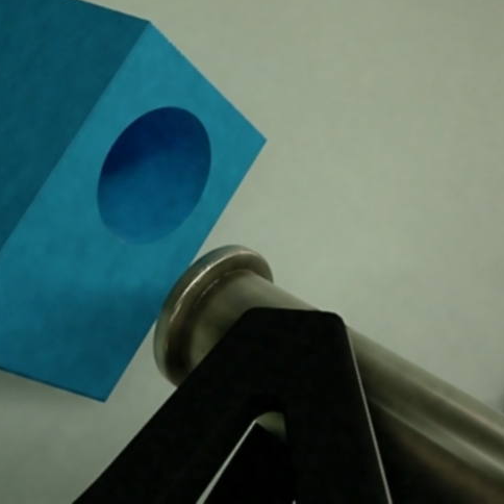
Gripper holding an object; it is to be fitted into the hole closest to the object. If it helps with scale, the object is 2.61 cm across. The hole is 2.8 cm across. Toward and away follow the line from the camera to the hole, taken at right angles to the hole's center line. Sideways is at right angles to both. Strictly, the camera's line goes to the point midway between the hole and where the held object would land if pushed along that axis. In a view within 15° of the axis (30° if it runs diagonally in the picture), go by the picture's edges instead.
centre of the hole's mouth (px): (157, 177)
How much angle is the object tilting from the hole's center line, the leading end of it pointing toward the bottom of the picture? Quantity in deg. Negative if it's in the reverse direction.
0.8
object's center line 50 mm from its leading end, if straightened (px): (482, 498)
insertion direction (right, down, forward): [-0.66, -0.33, 0.67]
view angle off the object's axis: 54.7°
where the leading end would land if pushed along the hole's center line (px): (124, 256)
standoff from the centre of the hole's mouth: 24 mm
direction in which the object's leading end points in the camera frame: [-0.67, -0.32, 0.67]
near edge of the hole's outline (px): (112, 145)
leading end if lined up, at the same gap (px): (248, 225)
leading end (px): (210, 314)
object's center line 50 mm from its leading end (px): (485, 493)
